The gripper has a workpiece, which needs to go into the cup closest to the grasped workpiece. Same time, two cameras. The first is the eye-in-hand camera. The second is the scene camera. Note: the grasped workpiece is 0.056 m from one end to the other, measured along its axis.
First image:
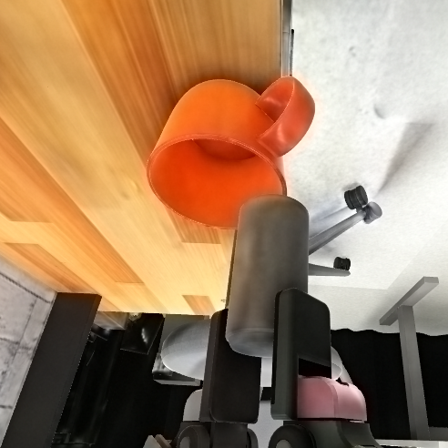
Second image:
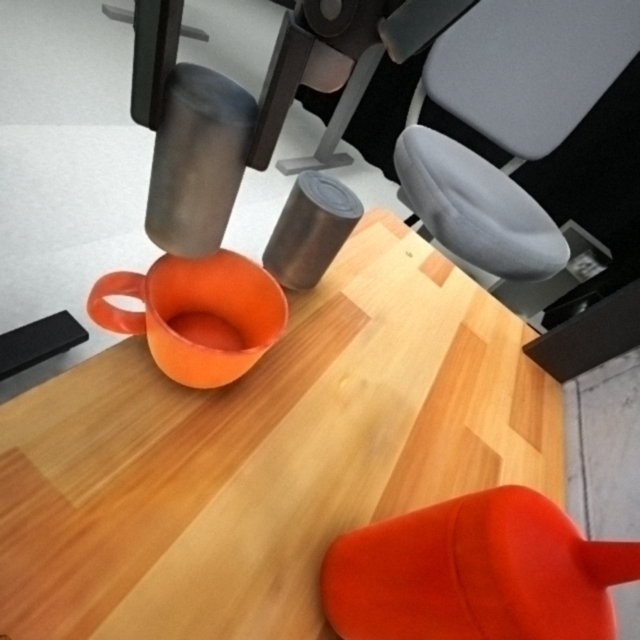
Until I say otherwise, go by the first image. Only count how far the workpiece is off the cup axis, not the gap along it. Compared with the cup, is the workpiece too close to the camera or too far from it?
Too close

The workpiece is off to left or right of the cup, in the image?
Right

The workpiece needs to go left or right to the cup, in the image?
Left

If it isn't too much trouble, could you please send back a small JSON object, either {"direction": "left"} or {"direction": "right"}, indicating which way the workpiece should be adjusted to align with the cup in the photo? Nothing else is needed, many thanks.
{"direction": "left"}
